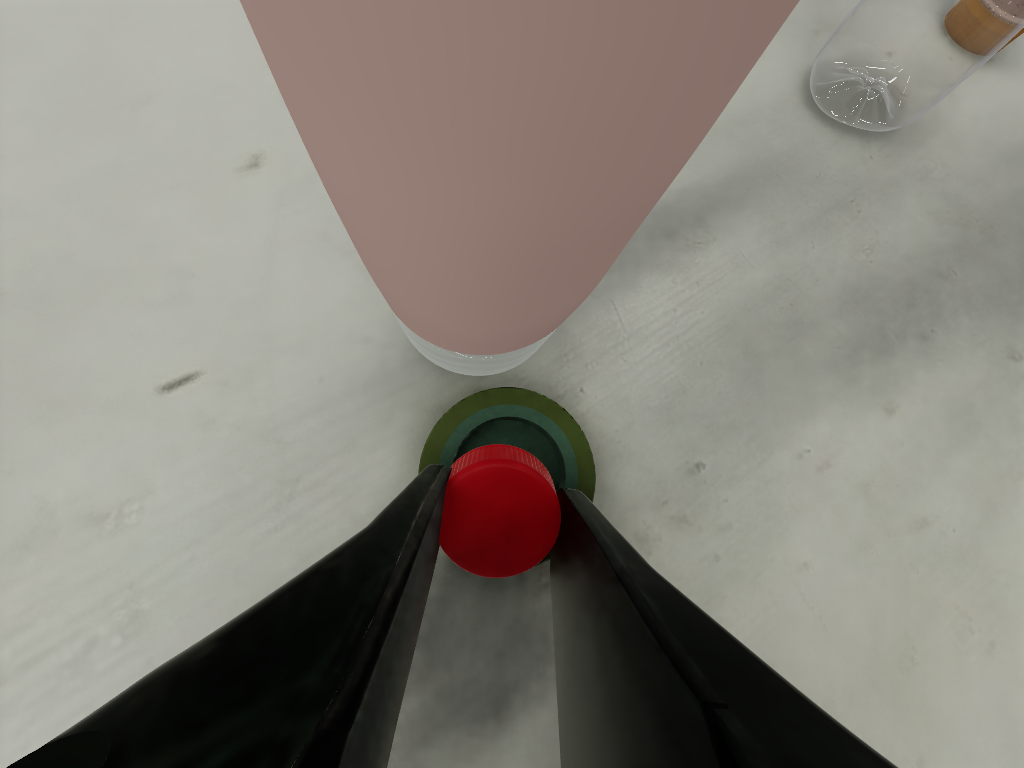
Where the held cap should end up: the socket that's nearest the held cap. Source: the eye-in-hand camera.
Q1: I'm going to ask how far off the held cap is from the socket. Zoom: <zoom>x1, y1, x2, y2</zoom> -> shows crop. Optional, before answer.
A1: <zoom>290, 240, 620, 570</zoom>
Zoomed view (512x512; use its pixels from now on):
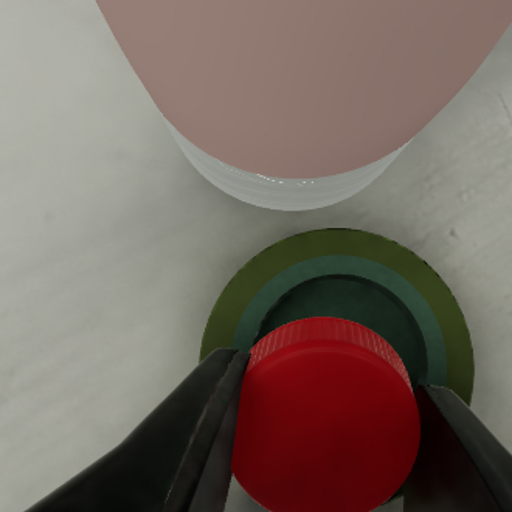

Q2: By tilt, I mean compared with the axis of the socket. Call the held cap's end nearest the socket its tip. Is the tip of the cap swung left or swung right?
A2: It's swung right.

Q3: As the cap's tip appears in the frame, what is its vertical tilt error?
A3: Tip tilted up

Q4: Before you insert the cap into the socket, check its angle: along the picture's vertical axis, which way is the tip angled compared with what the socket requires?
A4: Up

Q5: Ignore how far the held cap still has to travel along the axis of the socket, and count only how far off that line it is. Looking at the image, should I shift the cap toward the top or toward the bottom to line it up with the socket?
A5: Shift it toward the top of the image.

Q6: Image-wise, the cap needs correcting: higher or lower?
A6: Higher

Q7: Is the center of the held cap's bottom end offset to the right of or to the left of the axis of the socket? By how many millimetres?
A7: 4.2 mm left

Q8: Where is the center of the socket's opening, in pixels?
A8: (340, 362)

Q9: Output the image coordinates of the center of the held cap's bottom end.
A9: (322, 403)

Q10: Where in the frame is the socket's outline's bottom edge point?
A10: (340, 457)

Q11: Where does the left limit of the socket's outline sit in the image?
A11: (250, 362)

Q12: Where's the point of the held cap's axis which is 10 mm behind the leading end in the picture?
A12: (322, 433)

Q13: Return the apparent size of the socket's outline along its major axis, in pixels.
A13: 184

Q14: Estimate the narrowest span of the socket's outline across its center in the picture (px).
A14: 177

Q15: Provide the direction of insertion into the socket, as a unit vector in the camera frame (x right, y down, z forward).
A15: [-0.11, 0.25, 0.96]

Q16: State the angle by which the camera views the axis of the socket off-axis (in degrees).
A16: 6

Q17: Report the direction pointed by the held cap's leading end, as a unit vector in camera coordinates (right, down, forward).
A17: [-0.04, -0.15, 0.99]

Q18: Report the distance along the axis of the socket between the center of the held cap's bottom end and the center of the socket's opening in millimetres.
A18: Unclear from nearly end-on: about 0 to 13 mm. A look from the side would help.

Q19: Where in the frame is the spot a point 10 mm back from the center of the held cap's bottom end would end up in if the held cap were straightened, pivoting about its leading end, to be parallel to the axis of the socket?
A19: (327, 407)

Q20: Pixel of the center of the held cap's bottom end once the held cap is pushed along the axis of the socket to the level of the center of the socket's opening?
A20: (318, 400)
